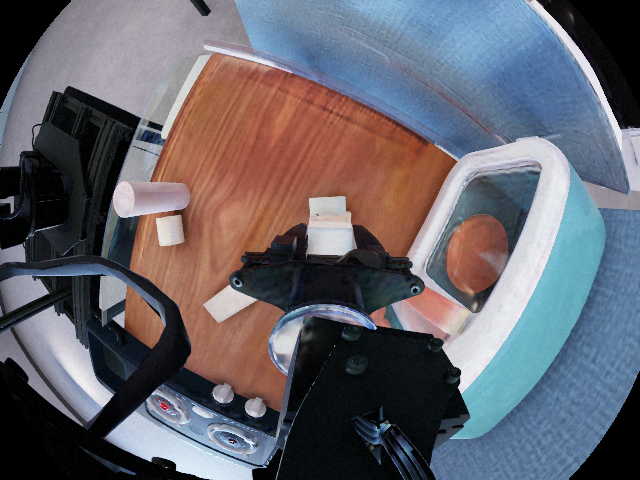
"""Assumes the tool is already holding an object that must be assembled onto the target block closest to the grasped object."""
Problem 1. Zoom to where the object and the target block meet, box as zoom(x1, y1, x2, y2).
zoom(290, 180, 390, 280)
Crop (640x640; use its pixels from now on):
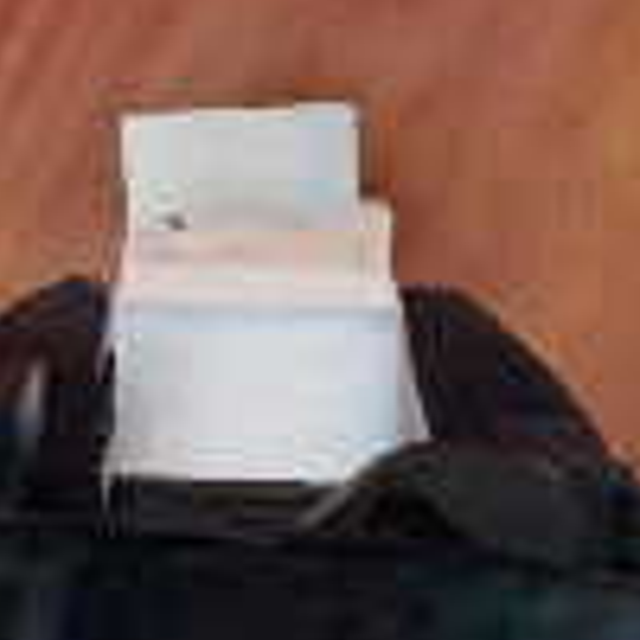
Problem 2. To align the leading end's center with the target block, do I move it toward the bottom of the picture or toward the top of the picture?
up
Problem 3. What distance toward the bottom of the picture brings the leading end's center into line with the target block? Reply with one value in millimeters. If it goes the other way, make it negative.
-2.7
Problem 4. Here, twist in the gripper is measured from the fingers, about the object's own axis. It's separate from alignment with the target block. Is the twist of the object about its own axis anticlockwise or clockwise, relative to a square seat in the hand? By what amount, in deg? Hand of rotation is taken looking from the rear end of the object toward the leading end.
0.0°
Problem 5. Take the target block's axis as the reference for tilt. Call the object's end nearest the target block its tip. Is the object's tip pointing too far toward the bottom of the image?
No
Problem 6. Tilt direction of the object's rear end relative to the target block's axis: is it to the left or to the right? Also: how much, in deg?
left, 0.3°
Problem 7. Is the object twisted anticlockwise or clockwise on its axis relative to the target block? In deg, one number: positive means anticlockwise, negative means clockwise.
-5.5
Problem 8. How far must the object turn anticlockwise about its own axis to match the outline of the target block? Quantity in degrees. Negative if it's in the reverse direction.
5.5
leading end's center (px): [253, 388]
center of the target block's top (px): [251, 350]
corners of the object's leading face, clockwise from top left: [123, 263], [391, 272], [376, 507], [122, 499]
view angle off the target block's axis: 9.2°
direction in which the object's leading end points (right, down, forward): [0.04, -0.33, 0.94]
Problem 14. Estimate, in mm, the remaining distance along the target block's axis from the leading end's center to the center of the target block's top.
Unclear from nearly end-on: about 3 to 23 mm. A side view would help.
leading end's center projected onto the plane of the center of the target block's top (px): [253, 372]
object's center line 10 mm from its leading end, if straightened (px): [253, 405]
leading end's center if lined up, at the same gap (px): [251, 365]
